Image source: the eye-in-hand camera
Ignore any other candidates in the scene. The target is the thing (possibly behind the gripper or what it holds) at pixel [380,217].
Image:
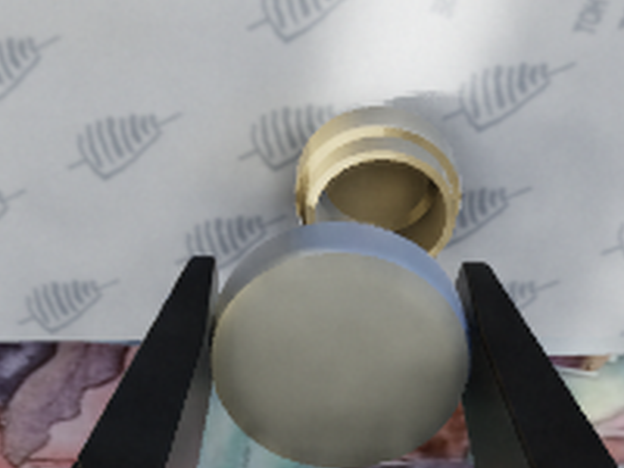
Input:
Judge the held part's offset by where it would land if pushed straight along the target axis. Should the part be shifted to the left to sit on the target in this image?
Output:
No

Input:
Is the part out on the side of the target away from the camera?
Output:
No

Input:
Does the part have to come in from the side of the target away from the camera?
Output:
No

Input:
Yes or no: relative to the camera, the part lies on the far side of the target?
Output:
No

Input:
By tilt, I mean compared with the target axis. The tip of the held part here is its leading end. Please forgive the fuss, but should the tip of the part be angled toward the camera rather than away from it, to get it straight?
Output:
Yes

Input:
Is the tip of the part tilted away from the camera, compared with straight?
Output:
Yes
